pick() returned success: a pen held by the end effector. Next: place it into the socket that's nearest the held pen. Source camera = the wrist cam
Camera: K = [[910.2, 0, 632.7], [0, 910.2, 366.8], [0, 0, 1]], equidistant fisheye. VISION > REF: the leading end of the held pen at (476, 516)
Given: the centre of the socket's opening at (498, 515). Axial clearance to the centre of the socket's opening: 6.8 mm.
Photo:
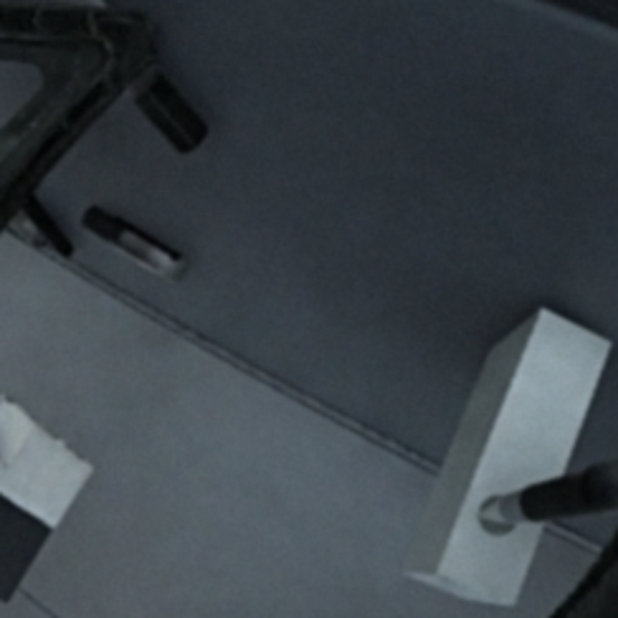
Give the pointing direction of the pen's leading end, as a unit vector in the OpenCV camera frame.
[-0.65, 0.24, 0.72]
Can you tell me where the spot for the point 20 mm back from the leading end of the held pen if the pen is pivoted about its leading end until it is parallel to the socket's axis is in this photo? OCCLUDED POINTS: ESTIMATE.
(500, 511)
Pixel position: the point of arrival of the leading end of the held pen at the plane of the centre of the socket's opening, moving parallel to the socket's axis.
(469, 517)
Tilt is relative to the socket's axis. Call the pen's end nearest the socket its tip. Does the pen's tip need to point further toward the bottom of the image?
No
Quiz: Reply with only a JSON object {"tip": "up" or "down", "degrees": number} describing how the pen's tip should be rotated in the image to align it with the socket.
{"tip": "up", "degrees": 4}
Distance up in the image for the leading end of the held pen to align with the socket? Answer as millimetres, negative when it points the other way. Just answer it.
0.8
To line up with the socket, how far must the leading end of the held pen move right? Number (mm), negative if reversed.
6.9
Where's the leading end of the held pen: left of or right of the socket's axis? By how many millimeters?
6.9 mm left
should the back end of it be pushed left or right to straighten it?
left
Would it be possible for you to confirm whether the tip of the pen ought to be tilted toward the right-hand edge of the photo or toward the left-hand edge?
It ought to be tilted toward the right-hand edge.
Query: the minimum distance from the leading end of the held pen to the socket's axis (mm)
7.0
